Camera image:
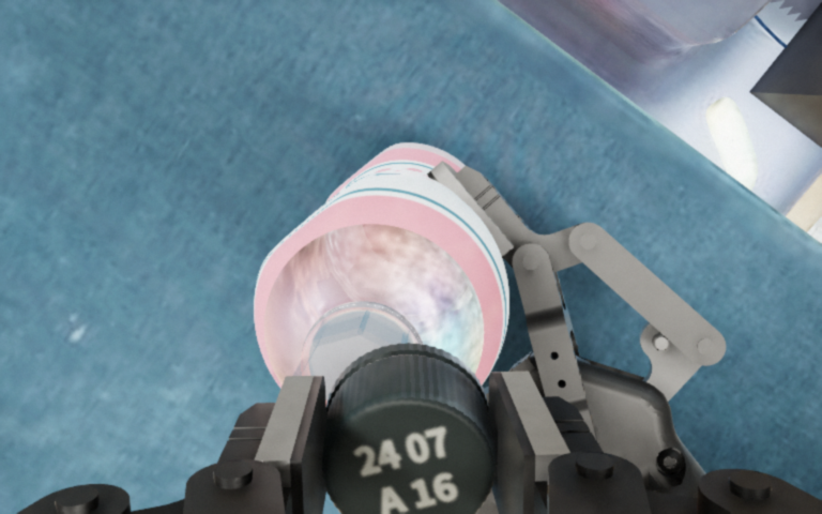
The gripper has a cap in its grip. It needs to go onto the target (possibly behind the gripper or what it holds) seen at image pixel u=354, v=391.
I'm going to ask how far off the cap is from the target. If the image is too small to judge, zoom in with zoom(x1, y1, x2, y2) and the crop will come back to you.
zoom(220, 124, 610, 514)
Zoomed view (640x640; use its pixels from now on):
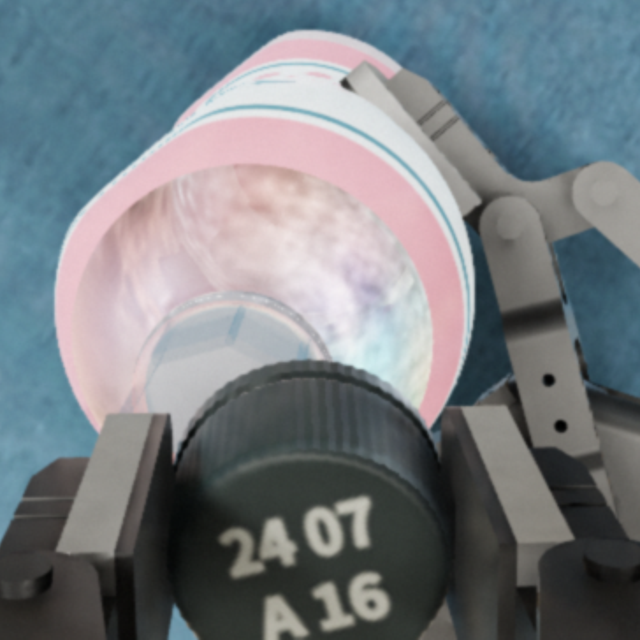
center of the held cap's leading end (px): [306, 478]
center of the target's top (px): [219, 438]
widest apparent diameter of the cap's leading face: 267 px
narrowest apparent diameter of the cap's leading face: 231 px
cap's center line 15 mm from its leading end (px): [309, 553]
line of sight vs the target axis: 22 degrees
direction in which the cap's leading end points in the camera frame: [-0.03, -0.35, 0.94]
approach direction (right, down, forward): [0.05, -0.21, 0.98]
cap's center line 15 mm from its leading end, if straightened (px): [298, 534]

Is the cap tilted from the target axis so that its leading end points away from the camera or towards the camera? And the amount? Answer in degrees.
towards, 7 degrees

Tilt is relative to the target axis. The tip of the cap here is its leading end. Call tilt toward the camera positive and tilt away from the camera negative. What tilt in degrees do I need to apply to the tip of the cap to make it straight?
-7°

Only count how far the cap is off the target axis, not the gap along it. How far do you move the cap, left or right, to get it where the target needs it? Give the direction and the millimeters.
11 mm left

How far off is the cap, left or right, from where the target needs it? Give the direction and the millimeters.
11 mm right

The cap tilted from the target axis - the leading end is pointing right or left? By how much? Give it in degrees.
left, 6 degrees

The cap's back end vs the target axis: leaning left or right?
right
